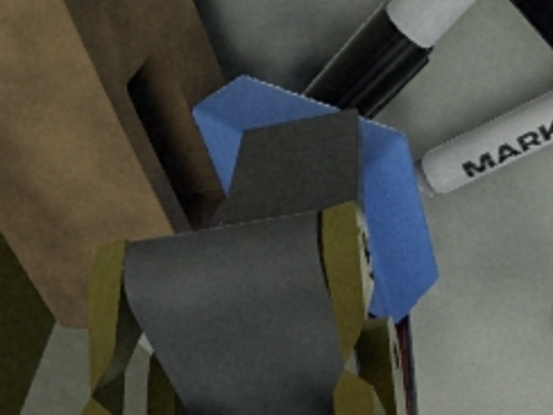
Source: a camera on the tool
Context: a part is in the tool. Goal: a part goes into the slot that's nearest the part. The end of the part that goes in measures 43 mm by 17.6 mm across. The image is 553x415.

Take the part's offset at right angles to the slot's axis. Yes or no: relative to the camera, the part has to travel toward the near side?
Yes

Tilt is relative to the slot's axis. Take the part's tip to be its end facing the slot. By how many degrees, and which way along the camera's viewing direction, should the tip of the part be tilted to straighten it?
24° toward the camera

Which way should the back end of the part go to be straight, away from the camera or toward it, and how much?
Away from the camera, 24 degrees.

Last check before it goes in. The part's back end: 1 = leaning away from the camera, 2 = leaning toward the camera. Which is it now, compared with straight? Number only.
2

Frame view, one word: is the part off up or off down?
down

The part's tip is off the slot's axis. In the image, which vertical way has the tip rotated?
Up

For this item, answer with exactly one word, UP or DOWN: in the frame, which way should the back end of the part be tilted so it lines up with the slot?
UP

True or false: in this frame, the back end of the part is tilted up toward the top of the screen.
False
